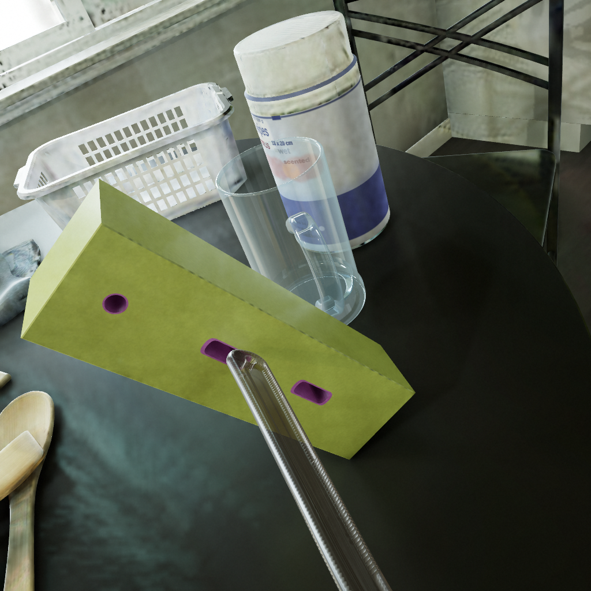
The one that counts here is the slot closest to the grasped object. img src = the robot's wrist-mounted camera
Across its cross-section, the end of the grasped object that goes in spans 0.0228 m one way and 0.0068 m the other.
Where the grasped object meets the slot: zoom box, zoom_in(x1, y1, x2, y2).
zoom_in(100, 280, 310, 490)
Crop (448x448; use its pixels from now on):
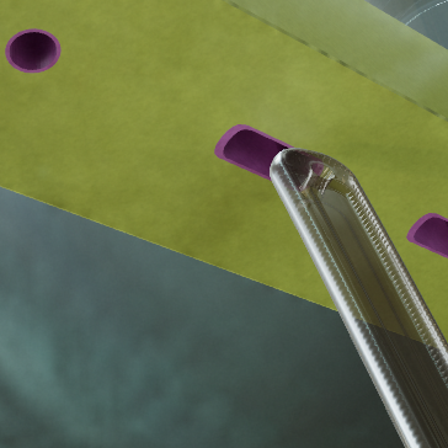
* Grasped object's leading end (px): (302, 157)
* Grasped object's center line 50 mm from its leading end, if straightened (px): (358, 302)
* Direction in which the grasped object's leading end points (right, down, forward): [-0.38, -0.49, 0.78]
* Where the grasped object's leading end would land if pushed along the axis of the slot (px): (298, 146)
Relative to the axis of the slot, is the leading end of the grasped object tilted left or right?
Left
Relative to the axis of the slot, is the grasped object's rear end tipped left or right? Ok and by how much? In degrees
Right, 4 degrees
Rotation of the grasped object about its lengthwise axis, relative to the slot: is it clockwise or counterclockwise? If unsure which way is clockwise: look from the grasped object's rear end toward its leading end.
Counterclockwise
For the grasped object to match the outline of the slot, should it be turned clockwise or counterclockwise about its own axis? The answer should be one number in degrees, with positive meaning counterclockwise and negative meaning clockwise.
-12
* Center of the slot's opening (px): (270, 158)
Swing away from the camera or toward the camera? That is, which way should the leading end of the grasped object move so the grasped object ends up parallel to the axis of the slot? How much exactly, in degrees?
Toward, 1 degree
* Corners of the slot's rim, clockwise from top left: (241, 125), (321, 163), (298, 190), (217, 154)
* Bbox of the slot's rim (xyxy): [217, 125, 321, 190]
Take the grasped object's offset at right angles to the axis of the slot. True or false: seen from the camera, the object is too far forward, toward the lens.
True
